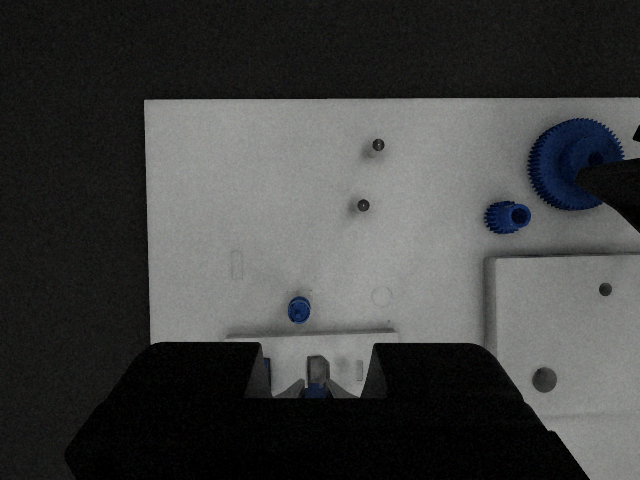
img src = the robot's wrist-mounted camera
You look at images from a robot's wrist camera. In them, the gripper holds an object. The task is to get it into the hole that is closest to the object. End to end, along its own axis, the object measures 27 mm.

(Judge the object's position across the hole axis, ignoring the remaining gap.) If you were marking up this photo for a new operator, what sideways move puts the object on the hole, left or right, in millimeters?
Right, 3 mm
